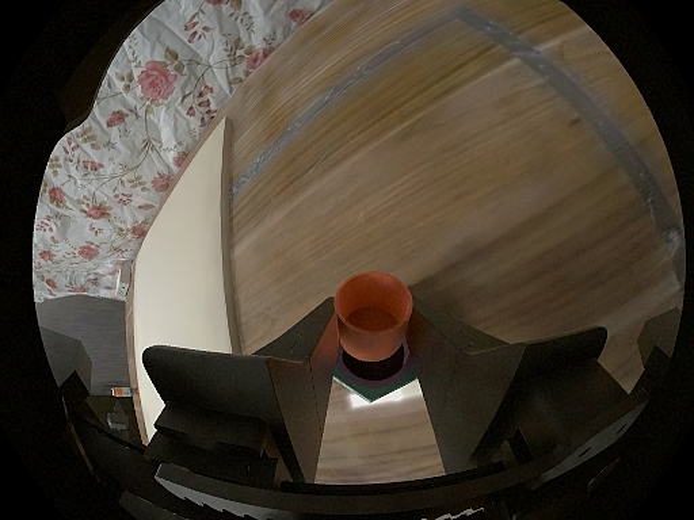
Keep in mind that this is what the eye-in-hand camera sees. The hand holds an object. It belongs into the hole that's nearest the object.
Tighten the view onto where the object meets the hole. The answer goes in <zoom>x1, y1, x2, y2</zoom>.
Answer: <zoom>280, 250, 450, 420</zoom>
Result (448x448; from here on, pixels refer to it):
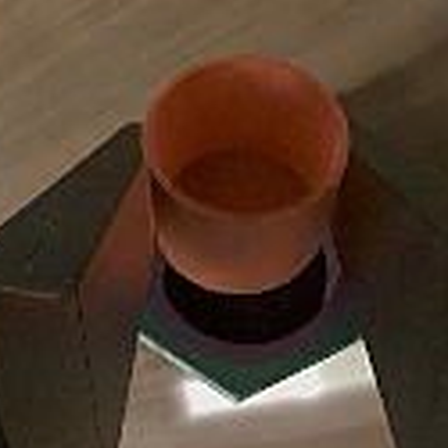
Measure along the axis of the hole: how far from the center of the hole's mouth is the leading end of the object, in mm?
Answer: Hard to tell from nearly end-on: probably 1 to 15 mm. A look from the side would settle it.
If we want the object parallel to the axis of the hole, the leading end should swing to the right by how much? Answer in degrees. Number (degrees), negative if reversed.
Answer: +0.4
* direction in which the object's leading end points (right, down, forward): [0.03, 0.70, 0.71]
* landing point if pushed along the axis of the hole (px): (238, 230)
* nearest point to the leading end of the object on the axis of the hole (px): (249, 244)
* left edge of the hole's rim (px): (157, 246)
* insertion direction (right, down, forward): [0.07, 0.55, 0.83]
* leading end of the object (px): (239, 218)
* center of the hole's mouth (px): (248, 254)
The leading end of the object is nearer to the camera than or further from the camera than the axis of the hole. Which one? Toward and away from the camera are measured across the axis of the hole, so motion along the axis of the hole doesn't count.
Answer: further
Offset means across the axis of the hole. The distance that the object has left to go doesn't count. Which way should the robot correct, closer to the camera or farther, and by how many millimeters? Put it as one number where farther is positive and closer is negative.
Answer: -4.3 mm
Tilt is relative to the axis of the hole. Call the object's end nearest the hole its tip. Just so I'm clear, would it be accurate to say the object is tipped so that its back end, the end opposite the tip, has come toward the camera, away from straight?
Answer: No
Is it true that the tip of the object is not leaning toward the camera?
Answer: No
